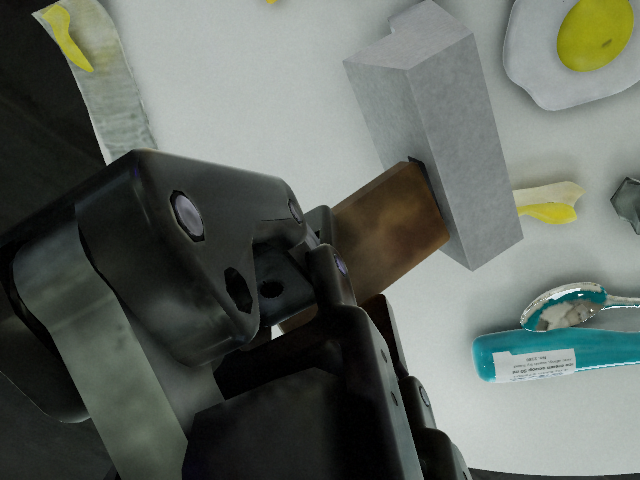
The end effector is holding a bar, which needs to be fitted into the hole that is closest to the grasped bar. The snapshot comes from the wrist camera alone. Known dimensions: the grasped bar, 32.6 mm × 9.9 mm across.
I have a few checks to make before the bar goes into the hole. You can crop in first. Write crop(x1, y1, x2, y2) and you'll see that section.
crop(270, 110, 460, 300)
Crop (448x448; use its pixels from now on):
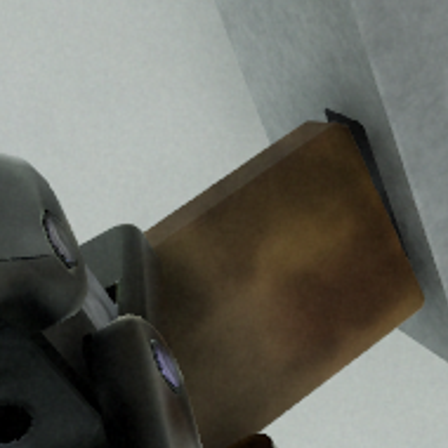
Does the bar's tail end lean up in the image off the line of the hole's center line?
No
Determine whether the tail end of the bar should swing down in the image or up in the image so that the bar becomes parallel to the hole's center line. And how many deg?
4° up
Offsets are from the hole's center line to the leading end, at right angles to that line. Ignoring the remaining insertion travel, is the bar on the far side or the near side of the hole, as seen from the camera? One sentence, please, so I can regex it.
It is on the near side.
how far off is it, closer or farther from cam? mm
closer, 4.5 mm
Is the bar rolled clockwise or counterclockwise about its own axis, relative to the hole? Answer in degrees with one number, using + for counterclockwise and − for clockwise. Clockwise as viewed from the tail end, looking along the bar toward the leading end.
9
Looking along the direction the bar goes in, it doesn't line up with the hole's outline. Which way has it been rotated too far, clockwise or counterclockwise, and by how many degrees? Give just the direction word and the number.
counterclockwise 9
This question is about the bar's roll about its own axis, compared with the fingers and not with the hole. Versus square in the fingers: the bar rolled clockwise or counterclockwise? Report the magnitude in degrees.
1° clockwise
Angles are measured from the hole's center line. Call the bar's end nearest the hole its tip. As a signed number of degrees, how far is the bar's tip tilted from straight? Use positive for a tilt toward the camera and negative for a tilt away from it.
-6°
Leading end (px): (371, 210)
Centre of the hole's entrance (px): (375, 209)
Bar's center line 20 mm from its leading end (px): (269, 284)
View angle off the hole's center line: 69°
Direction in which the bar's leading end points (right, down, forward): [0.79, -0.56, 0.24]
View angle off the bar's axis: 64°
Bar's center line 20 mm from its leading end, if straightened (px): (260, 279)
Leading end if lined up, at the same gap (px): (363, 216)
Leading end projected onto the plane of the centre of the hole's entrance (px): (384, 203)
